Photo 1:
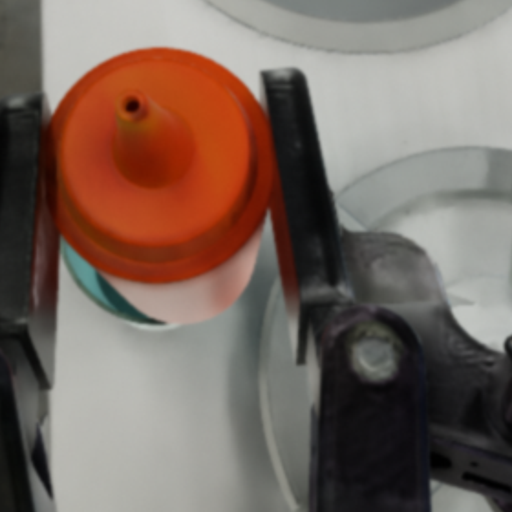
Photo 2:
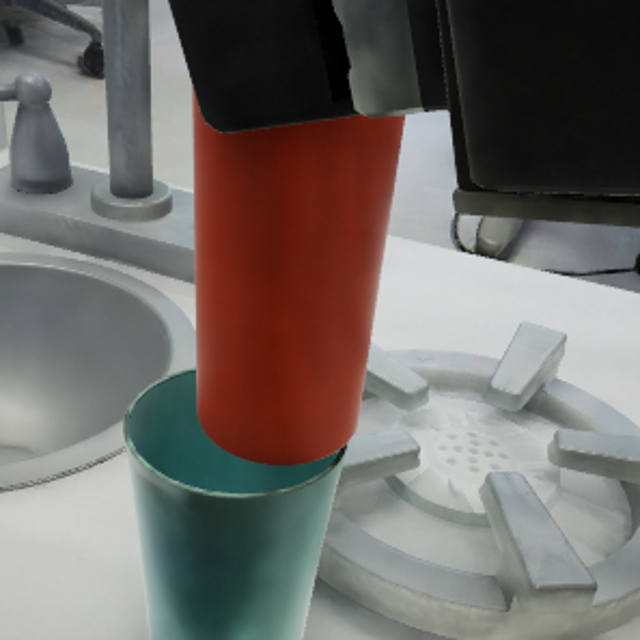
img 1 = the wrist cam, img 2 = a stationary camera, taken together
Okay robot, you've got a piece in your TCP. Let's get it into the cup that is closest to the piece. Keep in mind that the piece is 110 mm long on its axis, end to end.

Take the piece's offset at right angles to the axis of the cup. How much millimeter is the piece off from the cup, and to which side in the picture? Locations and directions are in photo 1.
5.5 mm to the right
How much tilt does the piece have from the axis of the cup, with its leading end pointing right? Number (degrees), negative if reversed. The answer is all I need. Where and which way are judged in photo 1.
+4.1
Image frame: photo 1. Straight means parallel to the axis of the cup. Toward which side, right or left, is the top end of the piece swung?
left
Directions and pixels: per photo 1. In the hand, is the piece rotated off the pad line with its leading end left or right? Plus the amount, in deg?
0.8 degrees right
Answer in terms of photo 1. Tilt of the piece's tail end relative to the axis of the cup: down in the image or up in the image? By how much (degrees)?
0.9 degrees down
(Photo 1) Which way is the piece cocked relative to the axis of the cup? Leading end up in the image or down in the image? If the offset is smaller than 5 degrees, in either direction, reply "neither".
neither
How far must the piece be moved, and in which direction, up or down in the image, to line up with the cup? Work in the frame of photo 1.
6.7 mm up
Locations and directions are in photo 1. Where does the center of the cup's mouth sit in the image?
(157, 215)
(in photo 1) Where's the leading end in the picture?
(181, 244)
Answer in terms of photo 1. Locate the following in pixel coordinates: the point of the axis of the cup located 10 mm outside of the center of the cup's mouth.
(157, 207)
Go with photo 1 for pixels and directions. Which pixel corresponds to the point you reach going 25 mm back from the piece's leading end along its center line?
(176, 225)
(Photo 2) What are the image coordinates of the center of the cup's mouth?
(236, 423)
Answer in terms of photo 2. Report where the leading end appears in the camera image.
(277, 413)
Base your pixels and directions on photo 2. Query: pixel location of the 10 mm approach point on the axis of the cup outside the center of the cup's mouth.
(239, 383)
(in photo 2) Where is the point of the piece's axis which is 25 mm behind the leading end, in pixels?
(284, 312)
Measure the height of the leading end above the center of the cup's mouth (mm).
2.0
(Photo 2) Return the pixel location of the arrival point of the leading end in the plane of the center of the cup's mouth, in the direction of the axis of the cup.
(276, 421)
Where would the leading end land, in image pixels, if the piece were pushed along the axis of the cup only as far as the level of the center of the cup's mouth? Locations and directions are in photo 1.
(181, 245)
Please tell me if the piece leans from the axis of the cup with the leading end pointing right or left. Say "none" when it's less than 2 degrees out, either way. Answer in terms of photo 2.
none
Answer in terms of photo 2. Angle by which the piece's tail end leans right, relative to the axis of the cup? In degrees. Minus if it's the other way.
-1.0
